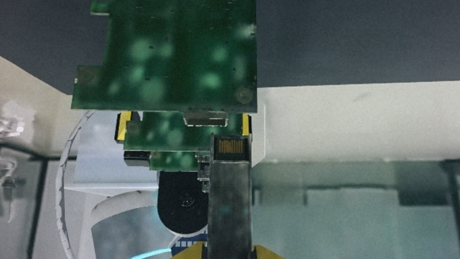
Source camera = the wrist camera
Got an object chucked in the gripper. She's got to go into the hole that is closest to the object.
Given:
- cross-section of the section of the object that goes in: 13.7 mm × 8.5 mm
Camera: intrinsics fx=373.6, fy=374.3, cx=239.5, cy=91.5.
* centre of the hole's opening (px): (206, 122)
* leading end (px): (230, 133)
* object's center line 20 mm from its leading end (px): (229, 194)
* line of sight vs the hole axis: 75°
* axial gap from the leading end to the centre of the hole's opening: 5.1 mm
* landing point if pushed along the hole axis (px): (230, 119)
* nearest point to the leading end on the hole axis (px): (205, 136)

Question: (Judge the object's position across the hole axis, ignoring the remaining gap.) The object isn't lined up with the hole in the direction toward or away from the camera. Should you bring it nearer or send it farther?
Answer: Farther

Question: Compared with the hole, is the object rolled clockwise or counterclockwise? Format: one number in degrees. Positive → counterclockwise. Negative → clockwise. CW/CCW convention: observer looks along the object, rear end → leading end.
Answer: -2

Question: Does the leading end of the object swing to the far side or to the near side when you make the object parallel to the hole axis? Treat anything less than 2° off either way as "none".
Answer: none

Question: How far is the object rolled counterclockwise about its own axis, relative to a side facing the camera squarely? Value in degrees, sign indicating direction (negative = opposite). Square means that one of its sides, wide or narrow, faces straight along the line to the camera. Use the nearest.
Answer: -4
